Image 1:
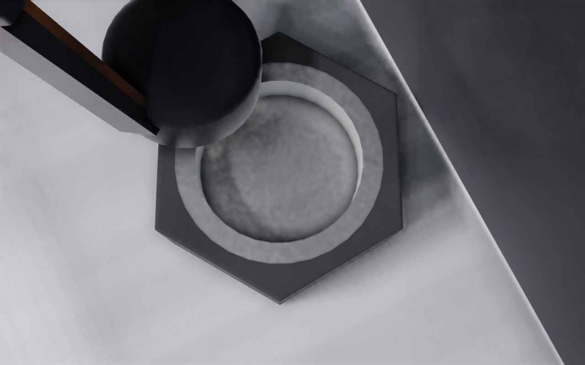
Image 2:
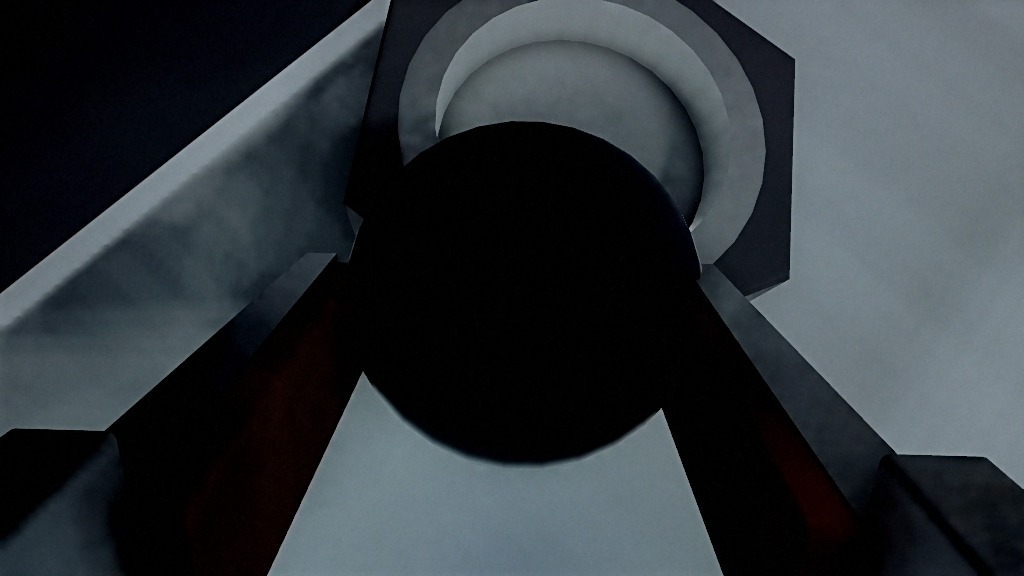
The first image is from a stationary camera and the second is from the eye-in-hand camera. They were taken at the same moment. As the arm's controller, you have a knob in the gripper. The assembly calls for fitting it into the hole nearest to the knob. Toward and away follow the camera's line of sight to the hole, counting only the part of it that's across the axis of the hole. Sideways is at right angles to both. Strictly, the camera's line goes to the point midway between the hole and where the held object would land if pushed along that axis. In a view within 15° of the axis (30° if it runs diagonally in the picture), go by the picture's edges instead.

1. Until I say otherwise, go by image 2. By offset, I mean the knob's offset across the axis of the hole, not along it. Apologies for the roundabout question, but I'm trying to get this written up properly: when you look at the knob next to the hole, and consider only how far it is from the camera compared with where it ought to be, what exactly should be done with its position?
Move it farther from the camera
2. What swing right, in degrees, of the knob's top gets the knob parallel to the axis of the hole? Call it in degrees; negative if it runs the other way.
6
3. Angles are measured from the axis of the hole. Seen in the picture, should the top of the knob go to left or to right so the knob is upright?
right
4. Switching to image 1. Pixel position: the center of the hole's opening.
(279, 159)
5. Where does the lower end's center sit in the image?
(187, 80)
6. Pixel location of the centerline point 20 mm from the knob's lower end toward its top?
(180, 46)
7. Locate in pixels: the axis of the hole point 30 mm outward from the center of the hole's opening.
(278, 128)
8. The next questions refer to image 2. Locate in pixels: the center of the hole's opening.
(586, 123)
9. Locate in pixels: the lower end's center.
(522, 315)
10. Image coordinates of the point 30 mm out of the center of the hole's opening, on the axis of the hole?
(636, 0)
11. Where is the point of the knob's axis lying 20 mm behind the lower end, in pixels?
(525, 271)
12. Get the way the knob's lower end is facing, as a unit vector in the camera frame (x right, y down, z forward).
[0.00, 0.29, 0.96]
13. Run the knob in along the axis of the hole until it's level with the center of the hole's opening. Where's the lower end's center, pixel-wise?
(519, 321)
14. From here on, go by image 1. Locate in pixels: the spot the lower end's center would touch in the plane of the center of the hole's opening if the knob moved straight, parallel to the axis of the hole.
(189, 86)
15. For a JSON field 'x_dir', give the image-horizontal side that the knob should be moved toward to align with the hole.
right
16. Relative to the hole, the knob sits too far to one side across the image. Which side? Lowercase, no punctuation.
left
